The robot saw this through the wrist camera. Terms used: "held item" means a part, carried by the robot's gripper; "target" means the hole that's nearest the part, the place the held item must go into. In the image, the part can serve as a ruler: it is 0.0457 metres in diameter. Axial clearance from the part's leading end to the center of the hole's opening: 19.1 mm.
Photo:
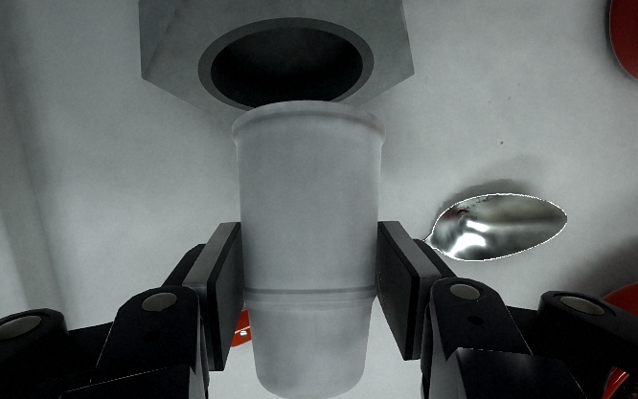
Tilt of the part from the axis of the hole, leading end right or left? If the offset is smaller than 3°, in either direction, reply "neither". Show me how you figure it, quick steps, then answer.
Leading end at [309, 134]
50 mm back along its center line: [310, 303]
If it were straight, that would be at [329, 301]
The difference has a component of 19.1 px left
At about 3.55 px/mm, that's 19.1 / 3.55 = 5.4 mm
Its rear end leans asin(5.4 / 50) = 6° that way, so its leading end points right
So: right

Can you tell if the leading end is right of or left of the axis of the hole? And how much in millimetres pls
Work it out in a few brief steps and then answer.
Leading end at [309, 134], hole at [288, 77]
Gap along the axis ≈ 19.1 mm
Pushed straight in, it lands at [302, 76]
Its miss has a component of 13.9 px right
Scale that way ≈ 3.2 px/mm
Offset = 13.9 / 3.2 = 4.3 mm
So: right, 4.3 mm

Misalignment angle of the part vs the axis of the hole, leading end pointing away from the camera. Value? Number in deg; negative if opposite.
0

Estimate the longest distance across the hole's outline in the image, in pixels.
152 px

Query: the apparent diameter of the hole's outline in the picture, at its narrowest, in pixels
82 px

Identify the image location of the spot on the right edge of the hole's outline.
[362, 70]

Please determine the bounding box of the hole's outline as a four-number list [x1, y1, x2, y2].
[210, 27, 362, 110]

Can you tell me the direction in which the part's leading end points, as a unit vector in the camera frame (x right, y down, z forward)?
[-0.01, -0.99, 0.16]

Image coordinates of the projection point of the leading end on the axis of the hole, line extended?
[295, 135]

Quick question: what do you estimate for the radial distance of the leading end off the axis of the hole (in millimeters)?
4.4 mm
